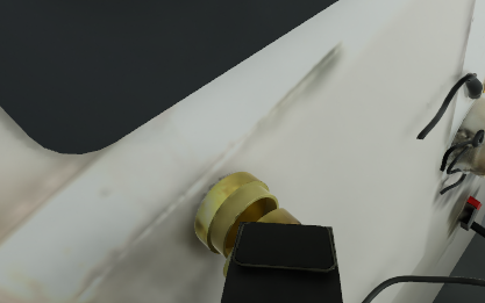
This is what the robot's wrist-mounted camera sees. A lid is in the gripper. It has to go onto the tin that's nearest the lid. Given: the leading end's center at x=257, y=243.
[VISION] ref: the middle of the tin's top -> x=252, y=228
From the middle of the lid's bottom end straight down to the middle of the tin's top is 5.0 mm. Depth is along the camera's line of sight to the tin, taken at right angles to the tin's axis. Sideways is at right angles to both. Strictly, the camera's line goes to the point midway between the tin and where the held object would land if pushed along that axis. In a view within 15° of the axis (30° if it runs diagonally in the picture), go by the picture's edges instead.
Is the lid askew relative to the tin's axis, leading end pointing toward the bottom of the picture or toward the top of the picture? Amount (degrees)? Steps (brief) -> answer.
Leading end at x=257, y=243
10 mm back along its center line: x=278, y=264
If it were straight, that would be at x=278, y=262
The difference has a component of 2.2 px toward the bottom of the picture
At about 3.2 px/mm, that's 2.2 / 3.2 = 0.7 mm
Its back end leans asin(0.7 / 10) = 4° that way, so its leading end points toward the top of the picture
So: Up, 4°
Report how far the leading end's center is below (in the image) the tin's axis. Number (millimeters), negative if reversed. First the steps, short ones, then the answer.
Leading end at x=257, y=243, tin at x=252, y=228
Gap along the axis ≈ 5.0 mm
Pushed straight on, it lands at x=247, y=235
Its miss has a component of 8.9 px toward the bottom of the picture
Scale that way ≈ 2.96 px/mm
Offset = 8.9 / 2.96 = 3.0 mm
So: 3.0
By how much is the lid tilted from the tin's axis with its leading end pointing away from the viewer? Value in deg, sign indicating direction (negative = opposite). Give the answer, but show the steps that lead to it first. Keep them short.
If it were straight, the lid would be seen about 64° from end-on
It's seen about 71° from end-on
Its back end leans 71 - 64 = 7° away from the viewer, so its leading end points toward the viewer
So: -7
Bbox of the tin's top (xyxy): [222, 194, 279, 261]
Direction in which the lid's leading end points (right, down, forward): [-0.69, -0.51, 0.52]
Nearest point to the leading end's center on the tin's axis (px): x=262, y=236
